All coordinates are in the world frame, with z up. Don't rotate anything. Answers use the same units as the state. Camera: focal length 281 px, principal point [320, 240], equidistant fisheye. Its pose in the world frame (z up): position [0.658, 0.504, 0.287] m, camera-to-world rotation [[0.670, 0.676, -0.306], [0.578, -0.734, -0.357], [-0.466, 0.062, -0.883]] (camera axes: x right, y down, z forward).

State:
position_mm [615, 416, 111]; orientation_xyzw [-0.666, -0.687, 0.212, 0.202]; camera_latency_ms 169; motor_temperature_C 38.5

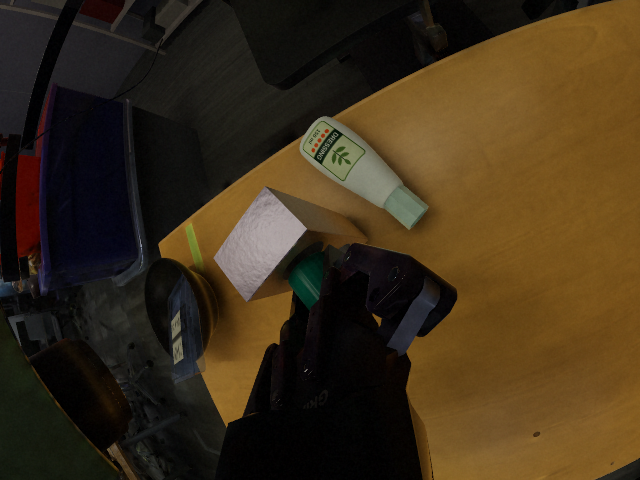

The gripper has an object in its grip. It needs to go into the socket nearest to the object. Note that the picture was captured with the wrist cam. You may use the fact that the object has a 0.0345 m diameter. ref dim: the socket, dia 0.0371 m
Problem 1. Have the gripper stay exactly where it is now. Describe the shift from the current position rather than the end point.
[0, 0, 0]
